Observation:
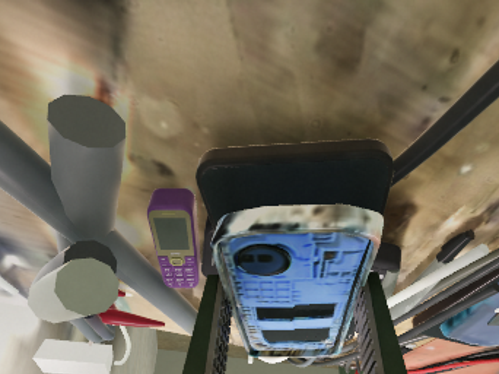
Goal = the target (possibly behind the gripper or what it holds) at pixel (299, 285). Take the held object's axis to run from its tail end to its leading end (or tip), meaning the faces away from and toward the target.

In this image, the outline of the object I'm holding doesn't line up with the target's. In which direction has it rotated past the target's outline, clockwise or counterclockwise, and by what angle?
Clockwise, 2.4°.
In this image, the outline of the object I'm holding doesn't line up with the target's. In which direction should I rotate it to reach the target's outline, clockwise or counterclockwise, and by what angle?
Counterclockwise, 2.4°.
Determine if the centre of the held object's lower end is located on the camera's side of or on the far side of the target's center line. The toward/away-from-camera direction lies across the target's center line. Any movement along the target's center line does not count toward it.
camera's side
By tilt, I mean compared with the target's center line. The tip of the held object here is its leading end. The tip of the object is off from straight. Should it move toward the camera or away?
away
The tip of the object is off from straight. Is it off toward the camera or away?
toward
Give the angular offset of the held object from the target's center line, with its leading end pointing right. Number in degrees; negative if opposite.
0.0
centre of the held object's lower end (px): (297, 298)
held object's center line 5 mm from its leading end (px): (297, 307)
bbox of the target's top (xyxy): [187, 151, 400, 345]
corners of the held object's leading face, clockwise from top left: (205, 205), (390, 202), (341, 343), (251, 343)
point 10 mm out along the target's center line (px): (300, 300)
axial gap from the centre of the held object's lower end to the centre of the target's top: 19.7 mm
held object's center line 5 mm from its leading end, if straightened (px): (297, 307)
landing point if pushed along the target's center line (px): (297, 265)
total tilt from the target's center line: 3.8°
